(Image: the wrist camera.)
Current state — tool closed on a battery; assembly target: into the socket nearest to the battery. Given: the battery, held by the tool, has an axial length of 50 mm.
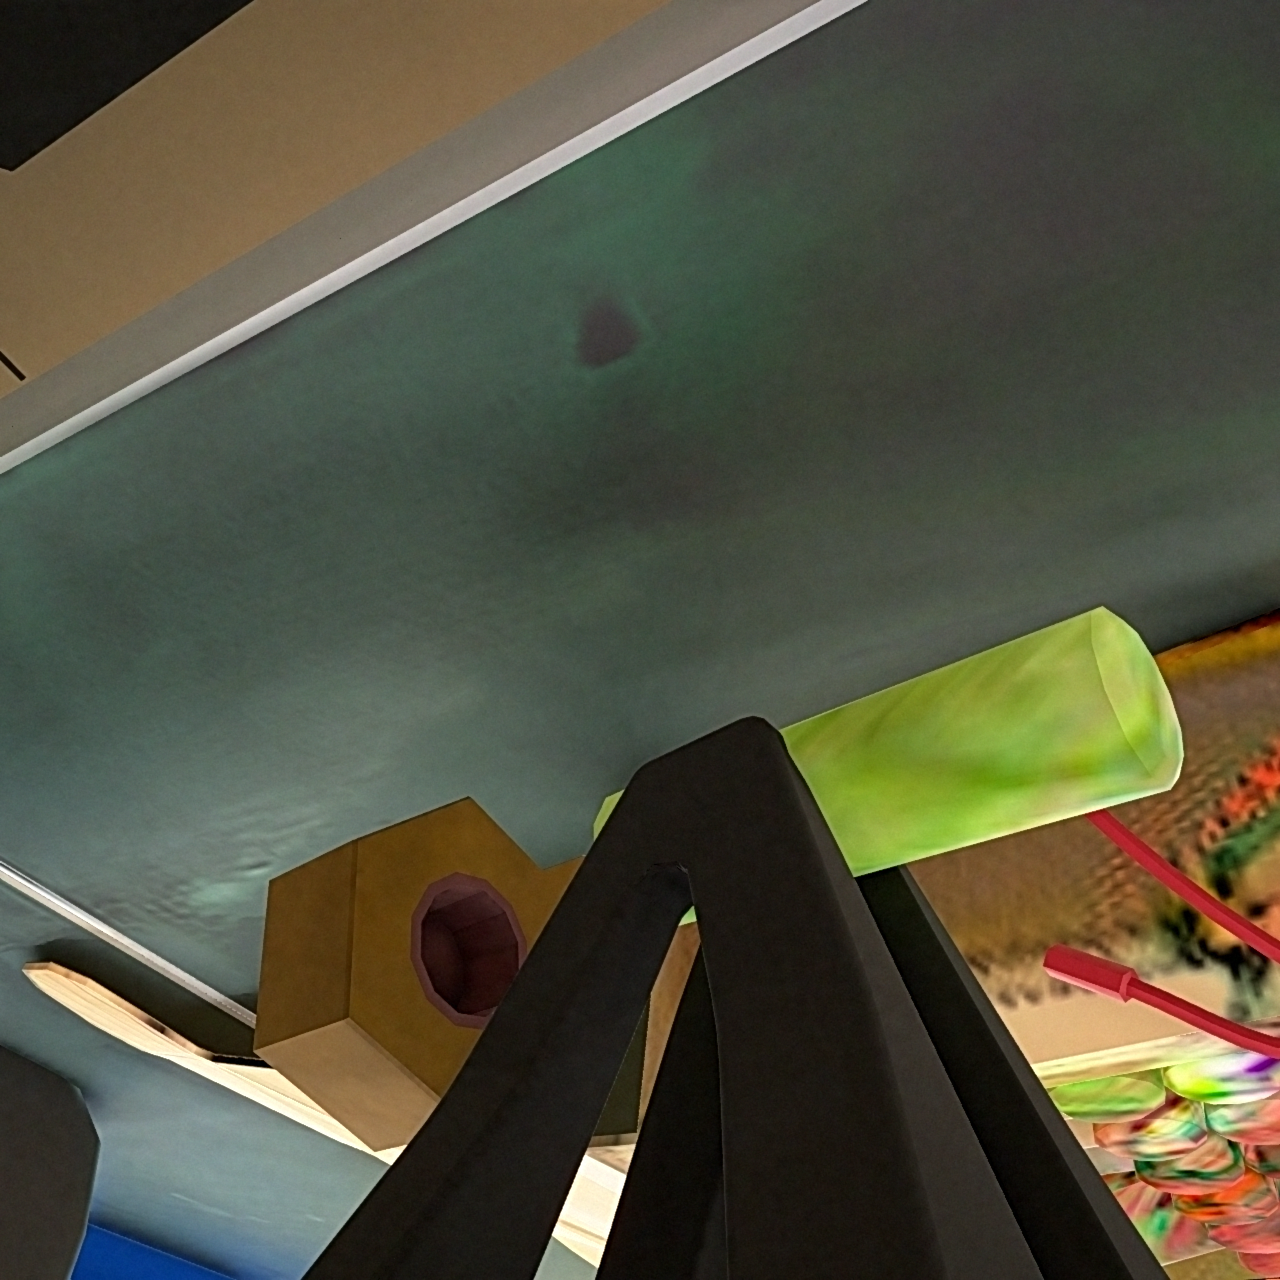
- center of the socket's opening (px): (471, 949)
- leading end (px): (635, 860)
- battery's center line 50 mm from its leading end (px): (1149, 690)
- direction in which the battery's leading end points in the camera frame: [-0.74, 0.36, 0.57]
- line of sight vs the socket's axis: 44°
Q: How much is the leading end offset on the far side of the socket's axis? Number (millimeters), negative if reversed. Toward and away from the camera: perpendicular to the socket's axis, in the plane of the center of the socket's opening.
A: -7
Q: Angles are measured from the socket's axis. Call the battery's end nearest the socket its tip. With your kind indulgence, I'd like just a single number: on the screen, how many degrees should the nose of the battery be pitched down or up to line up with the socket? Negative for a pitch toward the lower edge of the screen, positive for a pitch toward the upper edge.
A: -2°
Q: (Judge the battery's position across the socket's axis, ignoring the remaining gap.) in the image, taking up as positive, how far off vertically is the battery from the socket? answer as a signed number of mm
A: +3 mm
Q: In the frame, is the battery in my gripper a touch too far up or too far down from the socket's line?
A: up
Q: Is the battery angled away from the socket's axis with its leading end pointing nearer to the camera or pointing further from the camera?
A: further
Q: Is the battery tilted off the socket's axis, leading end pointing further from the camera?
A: yes
